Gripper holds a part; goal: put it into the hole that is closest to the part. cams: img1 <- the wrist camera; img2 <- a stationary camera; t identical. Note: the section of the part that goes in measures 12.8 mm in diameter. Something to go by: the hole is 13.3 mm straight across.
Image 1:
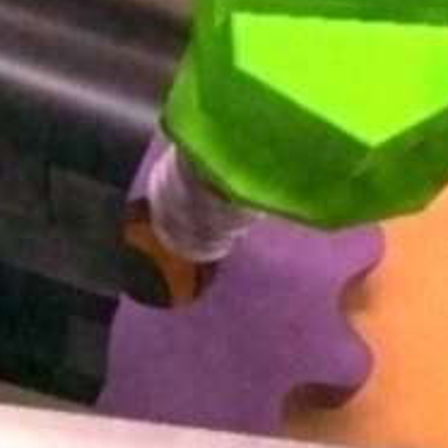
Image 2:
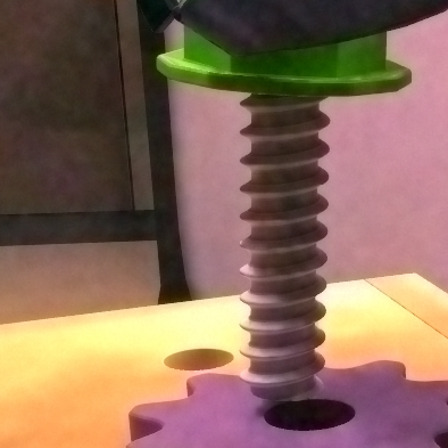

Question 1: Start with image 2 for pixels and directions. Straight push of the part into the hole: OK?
Not yet. Tilt the part's tail end 4° to the left, pivoting on its leading end. Move the part 3 mm to the right and 4 mm toward the viewer. Then push it straight in.

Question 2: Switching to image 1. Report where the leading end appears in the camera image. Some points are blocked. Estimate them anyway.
(195, 215)

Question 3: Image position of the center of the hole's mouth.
(159, 251)

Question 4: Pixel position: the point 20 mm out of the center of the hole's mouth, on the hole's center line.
(203, 182)

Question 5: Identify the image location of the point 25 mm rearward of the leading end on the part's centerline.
(257, 139)

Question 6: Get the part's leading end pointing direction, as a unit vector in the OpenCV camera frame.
[-0.23, 0.36, 0.90]

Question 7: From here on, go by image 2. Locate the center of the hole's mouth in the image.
(309, 413)

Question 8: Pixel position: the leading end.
(286, 390)

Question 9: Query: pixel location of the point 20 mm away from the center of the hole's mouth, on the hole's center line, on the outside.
(303, 284)

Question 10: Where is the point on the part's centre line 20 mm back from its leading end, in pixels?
(287, 260)

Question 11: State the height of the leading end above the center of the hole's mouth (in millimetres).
3

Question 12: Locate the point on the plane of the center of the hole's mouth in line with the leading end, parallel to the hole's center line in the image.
(287, 406)

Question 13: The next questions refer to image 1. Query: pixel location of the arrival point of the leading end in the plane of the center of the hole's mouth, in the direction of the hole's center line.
(189, 224)
